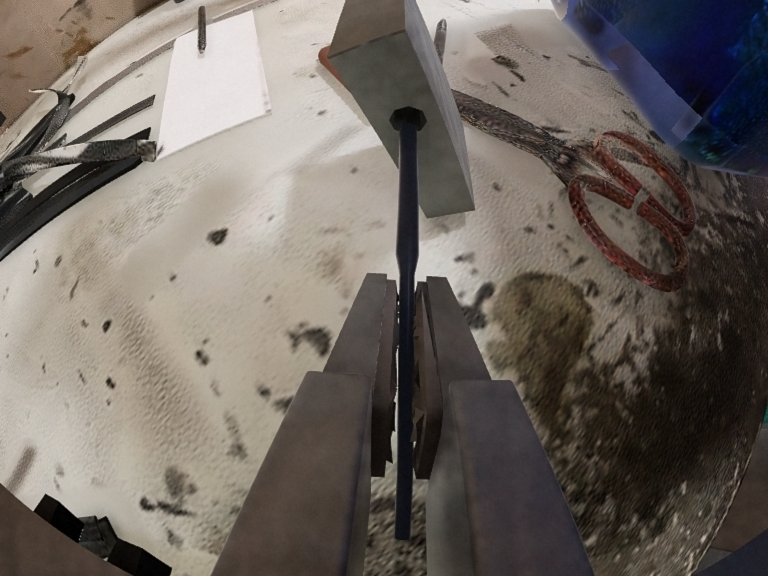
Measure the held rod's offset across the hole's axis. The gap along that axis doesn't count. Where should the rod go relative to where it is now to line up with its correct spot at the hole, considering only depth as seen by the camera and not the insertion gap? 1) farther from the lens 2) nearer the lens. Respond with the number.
2

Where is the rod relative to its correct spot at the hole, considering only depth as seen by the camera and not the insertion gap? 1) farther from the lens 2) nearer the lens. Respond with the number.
1

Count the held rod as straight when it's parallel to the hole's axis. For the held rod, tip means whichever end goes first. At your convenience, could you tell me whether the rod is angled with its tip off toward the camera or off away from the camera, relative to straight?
Away

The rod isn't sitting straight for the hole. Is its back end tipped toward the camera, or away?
Toward

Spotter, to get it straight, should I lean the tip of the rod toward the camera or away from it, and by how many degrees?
Toward the camera, 7°
